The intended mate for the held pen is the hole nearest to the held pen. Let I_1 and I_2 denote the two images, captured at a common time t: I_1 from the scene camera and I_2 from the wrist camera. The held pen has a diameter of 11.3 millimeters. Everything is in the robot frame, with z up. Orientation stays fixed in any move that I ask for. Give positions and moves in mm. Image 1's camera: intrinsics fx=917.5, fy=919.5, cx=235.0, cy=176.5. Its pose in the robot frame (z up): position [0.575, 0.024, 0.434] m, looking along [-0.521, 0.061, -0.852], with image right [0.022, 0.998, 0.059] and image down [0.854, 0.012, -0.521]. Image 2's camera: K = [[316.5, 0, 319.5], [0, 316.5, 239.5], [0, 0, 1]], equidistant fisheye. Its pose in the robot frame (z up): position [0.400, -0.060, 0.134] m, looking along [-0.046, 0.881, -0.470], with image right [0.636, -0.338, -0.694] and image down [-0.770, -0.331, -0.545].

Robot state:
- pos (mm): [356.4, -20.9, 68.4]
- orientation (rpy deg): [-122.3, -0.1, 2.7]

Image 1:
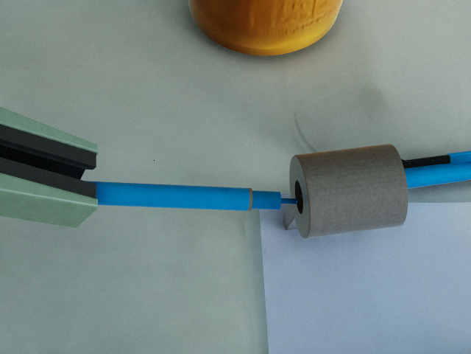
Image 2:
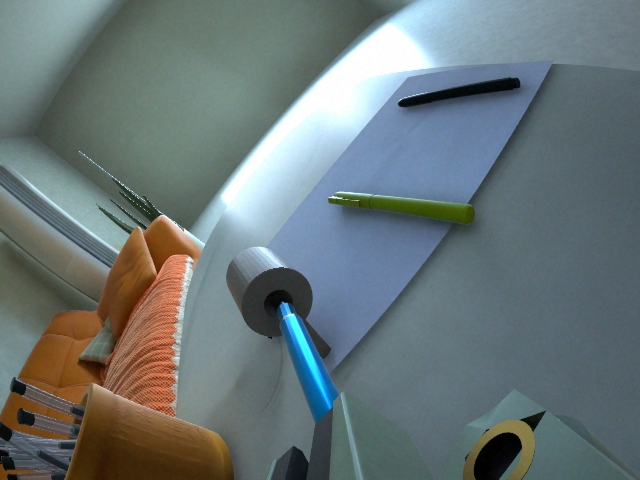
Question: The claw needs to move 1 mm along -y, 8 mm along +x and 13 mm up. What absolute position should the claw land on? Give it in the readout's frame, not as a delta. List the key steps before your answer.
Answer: Now at [356.4, -20.9, 68.4]
Move by [8.0, -1.0, 13.0]
x: 356.4 + 8.0 = 364.4
y: -20.9 - 1.0 = -21.9
z: 68.4 + 13.0 = 81.4
Final answer: [364.4, -21.9, 81.4]
